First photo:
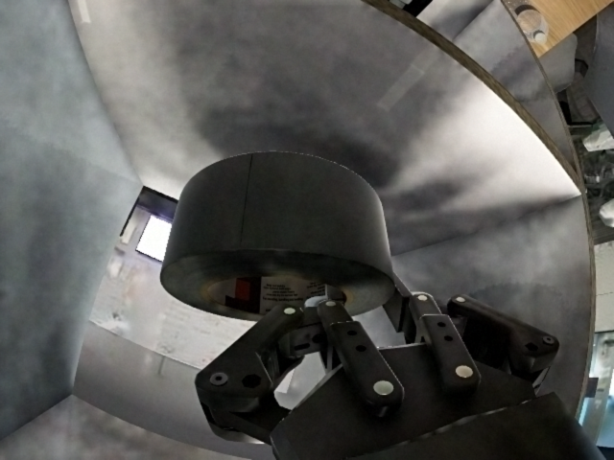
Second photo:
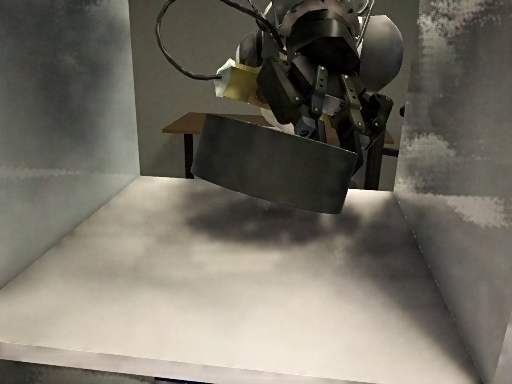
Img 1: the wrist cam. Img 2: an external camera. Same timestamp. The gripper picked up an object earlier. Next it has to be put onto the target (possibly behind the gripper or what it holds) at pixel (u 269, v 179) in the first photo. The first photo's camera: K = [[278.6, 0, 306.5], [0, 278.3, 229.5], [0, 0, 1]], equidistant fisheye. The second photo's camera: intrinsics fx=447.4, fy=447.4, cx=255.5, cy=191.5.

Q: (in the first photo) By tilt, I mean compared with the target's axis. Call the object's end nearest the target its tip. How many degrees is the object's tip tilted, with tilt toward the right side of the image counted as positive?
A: -13.4°
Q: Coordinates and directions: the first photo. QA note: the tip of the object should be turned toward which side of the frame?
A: Right
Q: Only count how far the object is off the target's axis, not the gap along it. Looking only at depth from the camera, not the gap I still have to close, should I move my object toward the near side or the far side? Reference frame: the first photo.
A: Toward the far side.
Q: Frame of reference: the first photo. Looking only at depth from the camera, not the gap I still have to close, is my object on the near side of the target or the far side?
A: It's on the near side.
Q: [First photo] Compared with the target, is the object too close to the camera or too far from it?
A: Too close
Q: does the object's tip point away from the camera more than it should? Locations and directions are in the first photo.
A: yes
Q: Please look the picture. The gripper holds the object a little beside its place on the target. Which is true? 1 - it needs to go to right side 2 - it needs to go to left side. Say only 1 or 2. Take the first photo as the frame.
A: 2
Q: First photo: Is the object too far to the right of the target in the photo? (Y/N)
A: Y
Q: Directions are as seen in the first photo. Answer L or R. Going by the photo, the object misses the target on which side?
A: R
